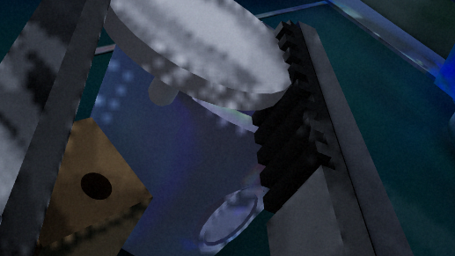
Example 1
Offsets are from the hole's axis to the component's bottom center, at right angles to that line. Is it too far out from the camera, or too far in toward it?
Too far in toward the camera, 3.1 mm.
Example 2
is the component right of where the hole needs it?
yes
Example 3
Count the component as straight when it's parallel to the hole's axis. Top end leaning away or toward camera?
away
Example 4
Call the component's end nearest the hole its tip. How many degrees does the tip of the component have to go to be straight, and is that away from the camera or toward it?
2°, away from the camera
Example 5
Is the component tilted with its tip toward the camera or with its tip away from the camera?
It's tilted 2° with its tip toward the camera.
